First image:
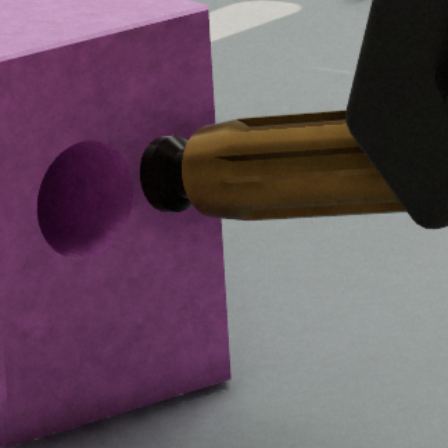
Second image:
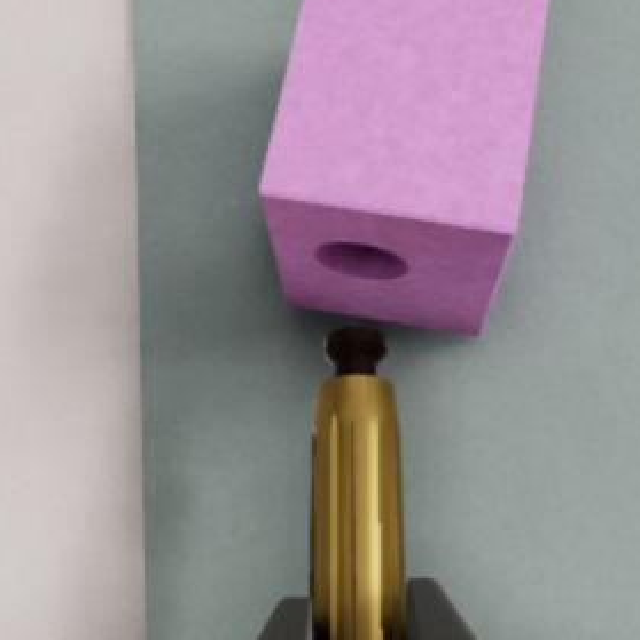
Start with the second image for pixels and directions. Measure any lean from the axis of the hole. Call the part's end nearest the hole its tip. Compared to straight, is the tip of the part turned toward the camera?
No

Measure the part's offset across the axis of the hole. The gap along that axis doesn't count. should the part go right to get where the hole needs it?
no

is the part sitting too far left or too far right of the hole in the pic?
too far right

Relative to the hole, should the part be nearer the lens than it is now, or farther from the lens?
Farther

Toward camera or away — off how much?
4.8 mm toward the camera.

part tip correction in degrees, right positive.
10

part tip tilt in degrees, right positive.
-10
